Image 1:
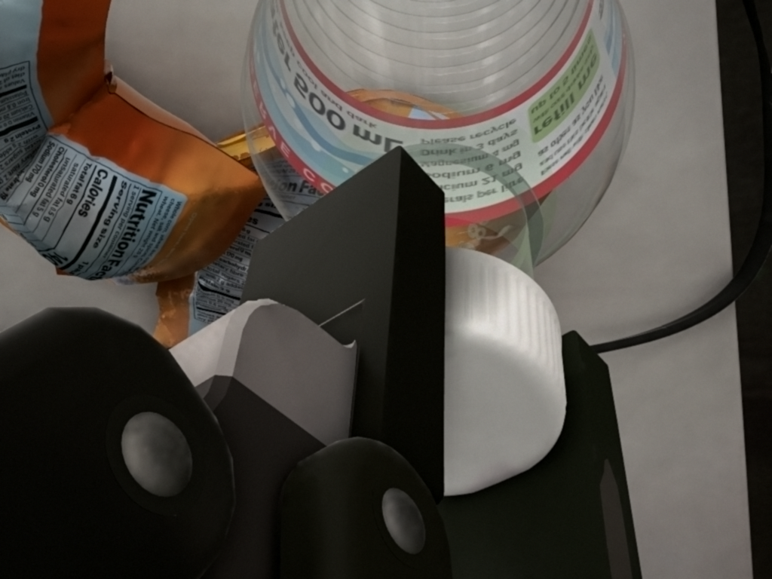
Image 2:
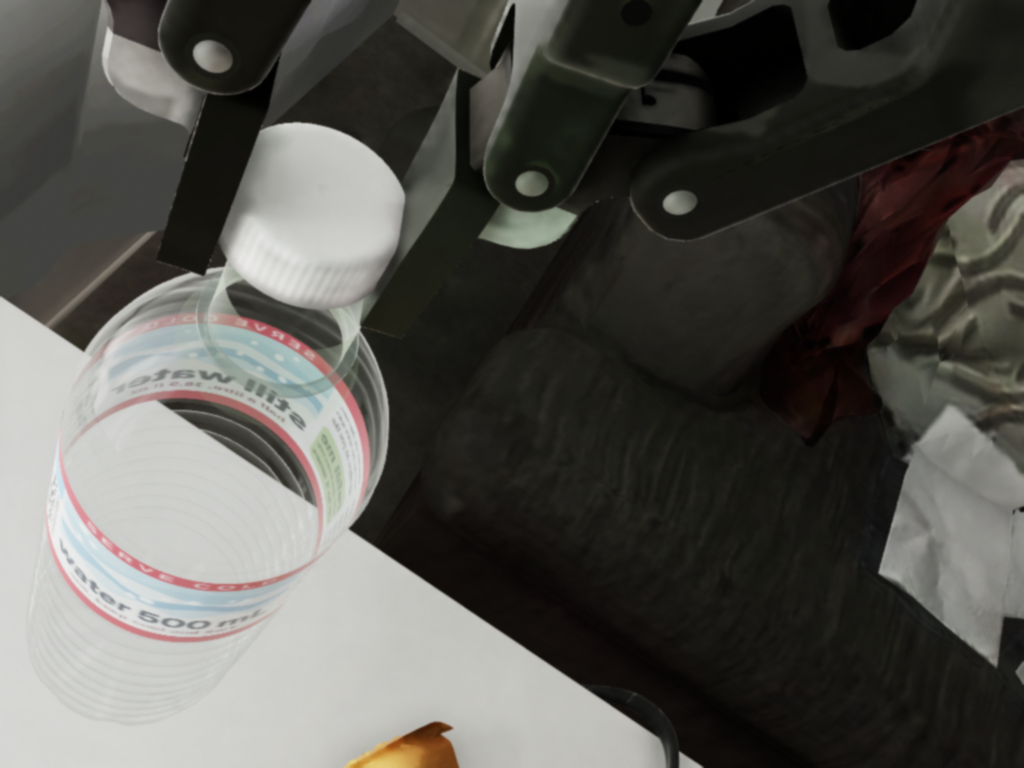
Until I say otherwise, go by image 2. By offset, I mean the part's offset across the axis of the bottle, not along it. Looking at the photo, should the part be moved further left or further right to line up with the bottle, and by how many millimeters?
Further right, 2.5 mm
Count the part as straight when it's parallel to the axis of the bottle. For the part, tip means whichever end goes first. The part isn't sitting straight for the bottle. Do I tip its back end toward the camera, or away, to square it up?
Away
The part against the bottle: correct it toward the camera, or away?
toward the camera
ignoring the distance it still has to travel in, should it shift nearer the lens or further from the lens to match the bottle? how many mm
nearer the lens, 1.1 mm
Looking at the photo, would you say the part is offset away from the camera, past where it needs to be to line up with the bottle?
Yes
